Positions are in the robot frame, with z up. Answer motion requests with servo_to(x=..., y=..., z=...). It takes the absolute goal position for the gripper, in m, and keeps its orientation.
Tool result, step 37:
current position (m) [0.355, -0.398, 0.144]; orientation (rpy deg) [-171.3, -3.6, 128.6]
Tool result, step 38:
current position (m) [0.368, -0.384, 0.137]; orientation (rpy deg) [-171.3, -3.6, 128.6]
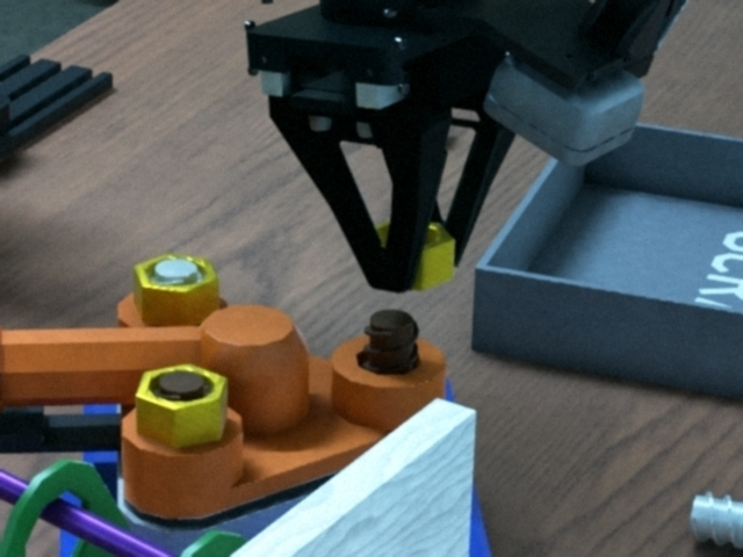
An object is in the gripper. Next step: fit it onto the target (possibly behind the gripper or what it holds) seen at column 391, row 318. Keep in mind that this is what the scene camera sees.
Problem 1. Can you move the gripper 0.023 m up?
servo_to(x=0.368, y=-0.384, z=0.160)

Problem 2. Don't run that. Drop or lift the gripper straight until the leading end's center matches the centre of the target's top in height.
servo_to(x=0.368, y=-0.384, z=0.121)
